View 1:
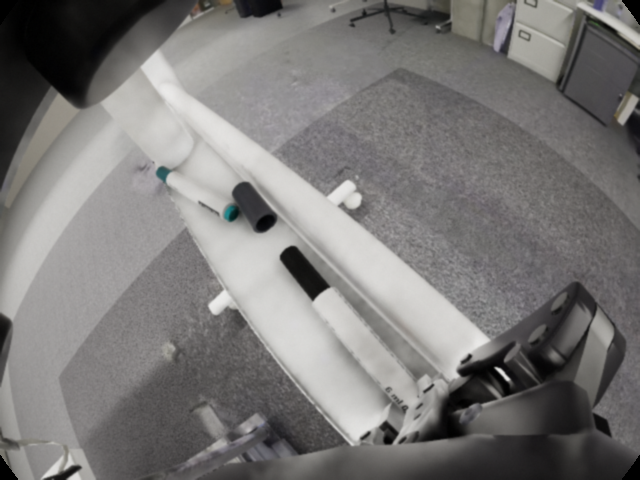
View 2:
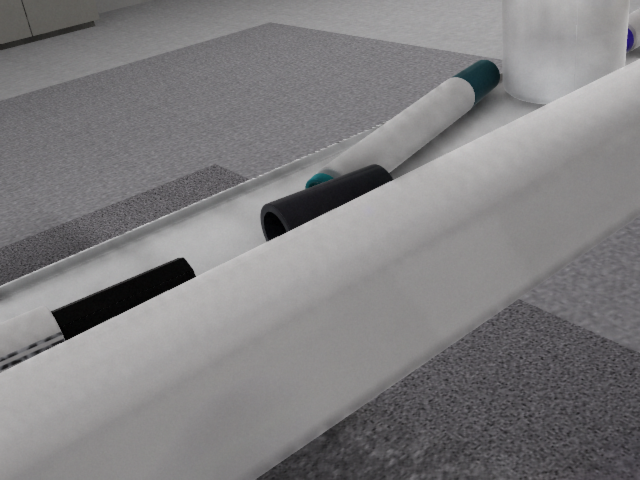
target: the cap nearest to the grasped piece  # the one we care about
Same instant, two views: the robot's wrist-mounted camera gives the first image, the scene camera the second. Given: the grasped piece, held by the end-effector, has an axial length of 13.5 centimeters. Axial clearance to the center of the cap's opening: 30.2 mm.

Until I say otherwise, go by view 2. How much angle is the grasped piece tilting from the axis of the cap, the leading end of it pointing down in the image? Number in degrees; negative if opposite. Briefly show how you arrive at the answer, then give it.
Leading end at [189, 278]
50 mm back along its center line: [14, 355]
If it were straight, that would be at [13, 354]
The difference has a component of 1.8 px down in the image
At about 3.93 px/mm, that's 1.8 / 3.93 = 0.5 mm
Its back end leans asin(0.5 / 50) = 1° that way, so its leading end points up in the image
So: -1
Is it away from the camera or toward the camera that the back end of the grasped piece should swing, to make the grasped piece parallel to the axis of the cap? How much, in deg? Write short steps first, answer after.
If it were straight, the grasped piece would be seen about 74° from end-on
It's seen about 73° from end-on
Its back end leans 74 - 73 = 1° toward the camera, so its leading end points away from the camera
So: away, 1 degree
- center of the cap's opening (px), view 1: [265, 222]
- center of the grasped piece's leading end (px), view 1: [288, 253]
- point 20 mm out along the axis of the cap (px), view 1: [279, 241]
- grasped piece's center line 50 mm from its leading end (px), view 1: [335, 311]
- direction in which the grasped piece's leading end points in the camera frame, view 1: [-0.60, -0.65, 0.46]
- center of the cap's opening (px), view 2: [278, 234]
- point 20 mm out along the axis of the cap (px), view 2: [219, 259]
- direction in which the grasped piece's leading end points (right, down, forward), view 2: [0.81, -0.37, 0.46]
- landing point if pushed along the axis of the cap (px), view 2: [279, 239]
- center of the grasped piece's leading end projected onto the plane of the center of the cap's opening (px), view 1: [266, 223]
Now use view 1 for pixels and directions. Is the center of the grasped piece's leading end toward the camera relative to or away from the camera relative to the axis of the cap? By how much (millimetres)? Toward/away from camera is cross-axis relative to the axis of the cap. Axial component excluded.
away, 1.7 mm
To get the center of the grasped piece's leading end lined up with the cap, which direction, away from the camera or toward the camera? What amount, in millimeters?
toward, 1.7 mm
